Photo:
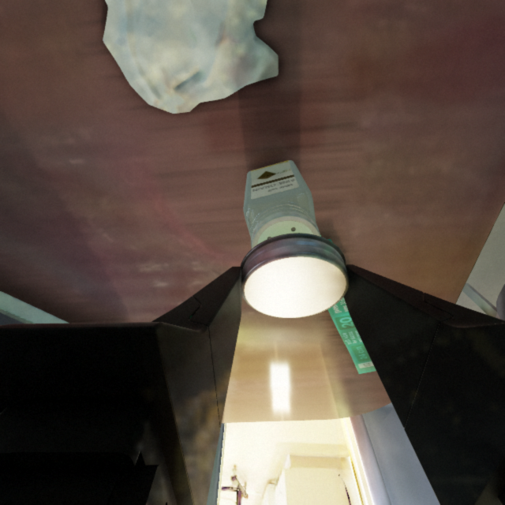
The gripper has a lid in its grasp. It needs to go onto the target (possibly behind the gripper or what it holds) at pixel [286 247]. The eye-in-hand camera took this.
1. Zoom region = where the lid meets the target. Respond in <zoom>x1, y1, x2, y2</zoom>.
<zoom>190, 130, 420, 360</zoom>
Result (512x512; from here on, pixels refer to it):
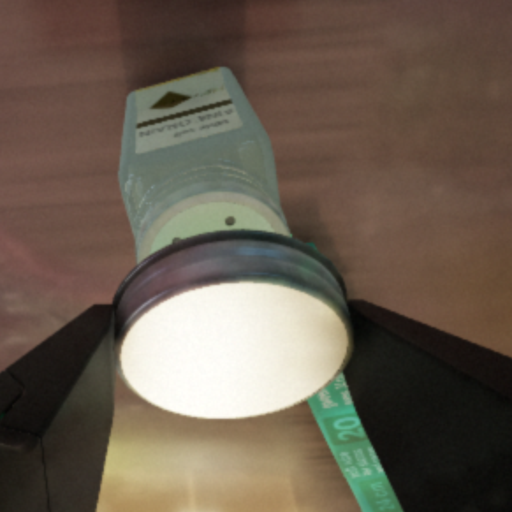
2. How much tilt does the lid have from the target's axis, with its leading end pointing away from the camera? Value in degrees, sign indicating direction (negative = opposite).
-11.7
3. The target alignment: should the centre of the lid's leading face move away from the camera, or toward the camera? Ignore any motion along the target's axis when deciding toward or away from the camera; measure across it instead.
Away
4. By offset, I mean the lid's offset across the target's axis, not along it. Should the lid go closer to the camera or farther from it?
Farther
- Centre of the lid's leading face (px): [226, 315]
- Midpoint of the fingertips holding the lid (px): [213, 328]
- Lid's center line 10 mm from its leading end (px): [231, 357]
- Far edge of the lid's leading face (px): [240, 379]
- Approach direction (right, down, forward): [0.01, -0.54, 0.84]
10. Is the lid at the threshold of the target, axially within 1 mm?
No
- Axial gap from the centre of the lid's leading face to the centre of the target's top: 31 mm
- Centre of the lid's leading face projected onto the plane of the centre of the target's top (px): [210, 235]
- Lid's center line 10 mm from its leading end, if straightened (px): [233, 349]
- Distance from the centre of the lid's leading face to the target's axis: 8 mm
